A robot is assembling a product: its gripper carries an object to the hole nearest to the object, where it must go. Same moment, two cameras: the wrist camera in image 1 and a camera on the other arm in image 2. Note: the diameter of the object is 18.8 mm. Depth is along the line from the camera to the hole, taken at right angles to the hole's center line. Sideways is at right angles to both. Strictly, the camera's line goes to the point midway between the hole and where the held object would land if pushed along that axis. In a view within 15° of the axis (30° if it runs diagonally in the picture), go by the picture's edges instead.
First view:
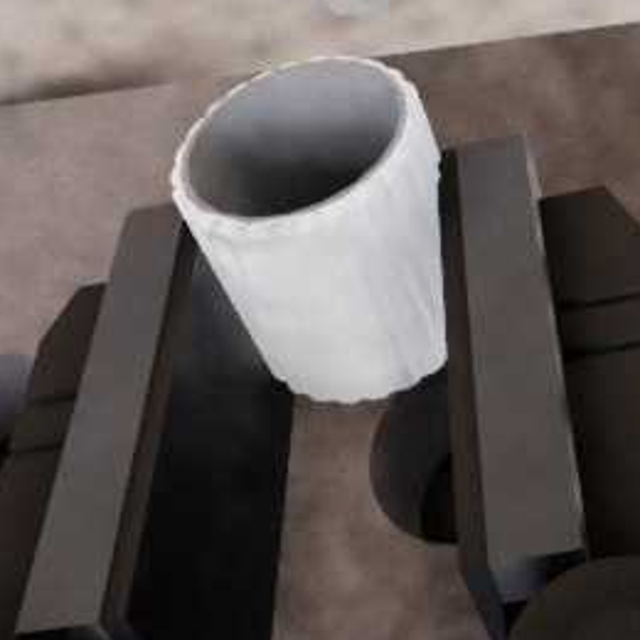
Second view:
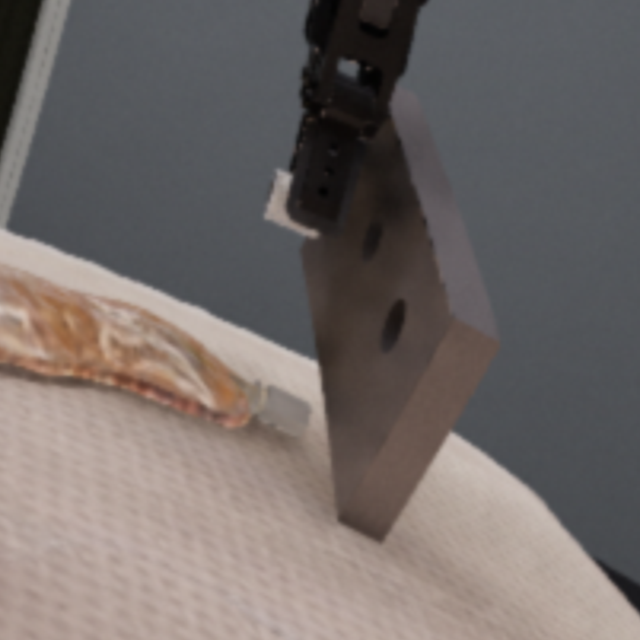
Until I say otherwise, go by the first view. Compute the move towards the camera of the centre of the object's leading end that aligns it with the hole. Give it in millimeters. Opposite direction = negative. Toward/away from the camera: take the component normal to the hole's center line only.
0
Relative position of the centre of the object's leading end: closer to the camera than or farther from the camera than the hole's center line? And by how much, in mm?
0 mm
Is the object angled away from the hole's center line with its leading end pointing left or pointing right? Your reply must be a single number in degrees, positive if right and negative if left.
-8
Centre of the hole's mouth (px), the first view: (468, 440)
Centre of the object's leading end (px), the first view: (375, 317)
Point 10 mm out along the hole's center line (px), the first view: (425, 383)
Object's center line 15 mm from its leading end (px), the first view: (317, 189)
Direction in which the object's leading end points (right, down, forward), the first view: [0.26, 0.73, 0.64]
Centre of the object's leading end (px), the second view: (323, 215)
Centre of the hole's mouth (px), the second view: (372, 238)
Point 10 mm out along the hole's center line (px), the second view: (348, 226)
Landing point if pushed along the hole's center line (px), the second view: (372, 239)
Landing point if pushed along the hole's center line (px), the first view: (465, 438)
